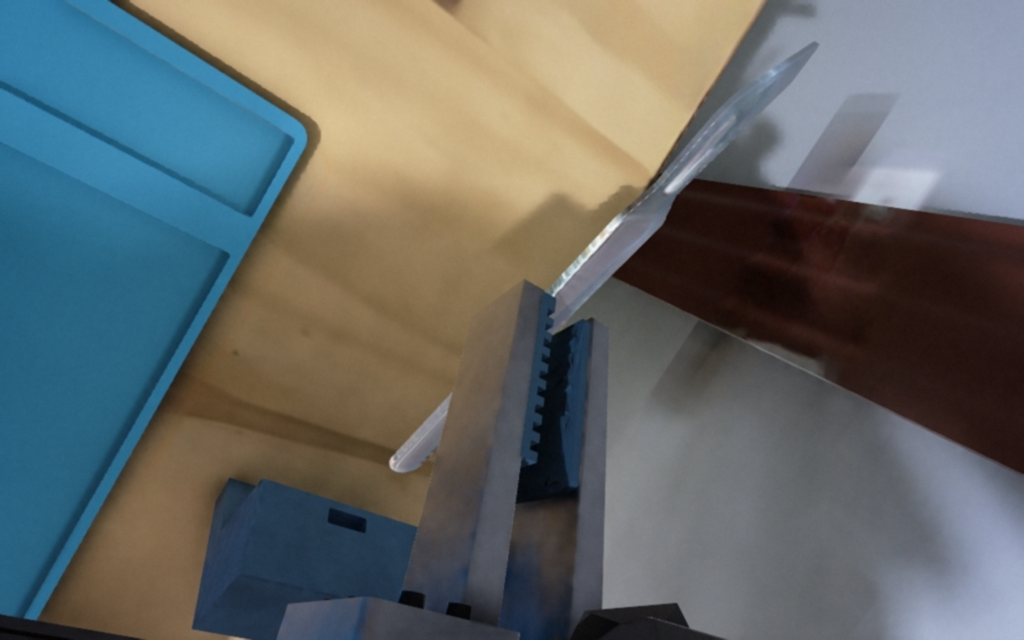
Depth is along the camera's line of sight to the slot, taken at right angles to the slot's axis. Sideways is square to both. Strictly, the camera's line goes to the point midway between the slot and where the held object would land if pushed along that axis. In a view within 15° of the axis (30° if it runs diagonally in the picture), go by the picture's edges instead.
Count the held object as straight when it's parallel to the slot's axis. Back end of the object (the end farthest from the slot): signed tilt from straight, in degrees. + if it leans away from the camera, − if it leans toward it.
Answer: -6°
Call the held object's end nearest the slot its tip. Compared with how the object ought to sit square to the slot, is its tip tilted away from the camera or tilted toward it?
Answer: Away from the camera
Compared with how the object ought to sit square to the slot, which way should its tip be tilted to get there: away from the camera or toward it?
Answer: Toward it
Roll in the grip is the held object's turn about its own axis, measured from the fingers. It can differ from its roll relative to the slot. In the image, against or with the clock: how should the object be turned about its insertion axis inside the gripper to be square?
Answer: with the clock
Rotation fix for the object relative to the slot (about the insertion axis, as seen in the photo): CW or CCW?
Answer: CW
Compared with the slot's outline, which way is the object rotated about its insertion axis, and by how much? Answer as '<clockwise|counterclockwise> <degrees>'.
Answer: counterclockwise 8
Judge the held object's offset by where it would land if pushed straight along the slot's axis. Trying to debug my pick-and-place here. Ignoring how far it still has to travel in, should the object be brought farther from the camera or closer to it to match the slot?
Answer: Closer
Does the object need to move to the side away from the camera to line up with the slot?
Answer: No
